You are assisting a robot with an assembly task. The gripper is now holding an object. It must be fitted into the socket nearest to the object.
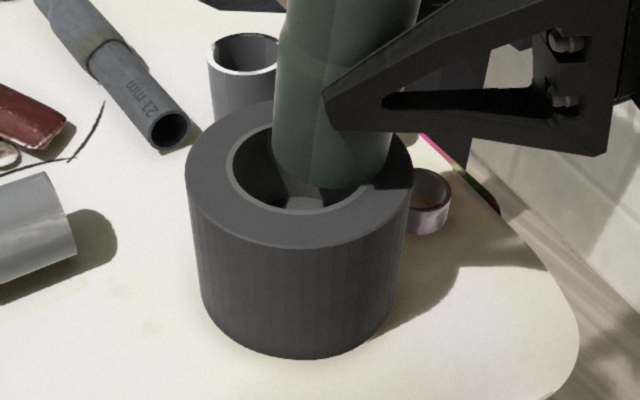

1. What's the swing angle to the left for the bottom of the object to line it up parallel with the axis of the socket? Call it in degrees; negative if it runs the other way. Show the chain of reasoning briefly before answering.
Bottom at (329, 145)
50 mm back along its center line: (348, 24)
If it were straight, that would be at (335, 10)
The difference has a component of 13.3 px to the right
At about 3.52 px/mm, that's 13.3 / 3.52 = 3.8 mm
Its back end leans asin(3.8 / 50) = 4° that way, so its bottom points to the left
Answer: -4

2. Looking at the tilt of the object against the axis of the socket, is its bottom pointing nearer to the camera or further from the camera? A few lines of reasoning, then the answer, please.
If it were straight, the object would be seen about 51° from end-on
It's seen about 44° from end-on
Its back end leans 51 - 44 = 7° nearer to the camera, so its bottom points further from the camera
Answer: further

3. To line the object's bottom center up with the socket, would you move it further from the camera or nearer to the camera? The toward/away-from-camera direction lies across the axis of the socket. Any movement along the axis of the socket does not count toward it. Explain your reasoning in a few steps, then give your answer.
Bottom at (329, 145), socket at (299, 163)
Gap along the axis ≈ 2.7 mm
Pushed straight in, it lands at (329, 151)
Its miss has a component of 12.7 px further from the camera
Scale that way ≈ 1.94 px/mm
Offset = 12.7 / 1.94 = 6.5 mm
Answer: nearer
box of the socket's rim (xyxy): [232, 123, 366, 209]
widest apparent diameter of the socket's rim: 134 px
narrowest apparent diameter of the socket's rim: 86 px
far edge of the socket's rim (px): (301, 122)
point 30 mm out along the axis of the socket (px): (300, 88)
